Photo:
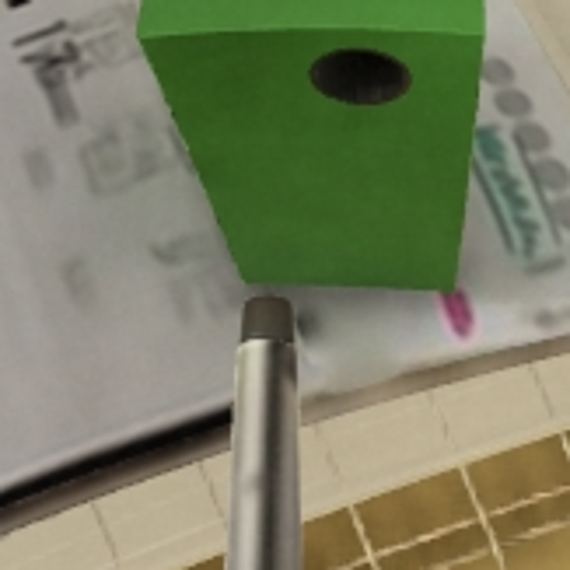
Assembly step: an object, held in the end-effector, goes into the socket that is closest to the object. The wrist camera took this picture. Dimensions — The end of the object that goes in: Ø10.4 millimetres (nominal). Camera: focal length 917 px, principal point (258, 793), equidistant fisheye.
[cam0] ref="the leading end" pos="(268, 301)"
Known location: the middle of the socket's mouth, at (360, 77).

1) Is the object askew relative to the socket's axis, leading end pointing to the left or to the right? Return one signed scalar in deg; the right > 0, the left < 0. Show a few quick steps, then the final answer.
Leading end at (268, 301)
30 mm back along its center line: (264, 502)
If it were straight, that would be at (251, 500)
The difference has a component of 12.8 px to the right
At about 7.29 px/mm, that's 12.8 / 7.29 = 1.8 mm
Its back end leans asin(1.8 / 30) = 3° that way, so its leading end points to the left
=> -3

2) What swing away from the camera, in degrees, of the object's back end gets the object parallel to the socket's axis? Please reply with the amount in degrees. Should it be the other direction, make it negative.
-3

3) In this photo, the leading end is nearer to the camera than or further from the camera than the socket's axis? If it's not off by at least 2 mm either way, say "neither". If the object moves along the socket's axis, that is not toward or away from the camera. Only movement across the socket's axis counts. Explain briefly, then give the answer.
Leading end at (268, 301), socket at (360, 77)
Gap along the axis ≈ 35.2 mm
Pushed straight in, it lands at (285, 108)
Its miss has a component of 36.5 px further from the camera
Scale that way ≈ 3.68 px/mm
Offset = 36.5 / 3.68 = 9.9 mm
=> Further

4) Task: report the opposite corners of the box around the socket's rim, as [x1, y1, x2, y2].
[315, 51, 405, 101]

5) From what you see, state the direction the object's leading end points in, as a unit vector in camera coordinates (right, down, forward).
[0.02, -0.99, -0.17]
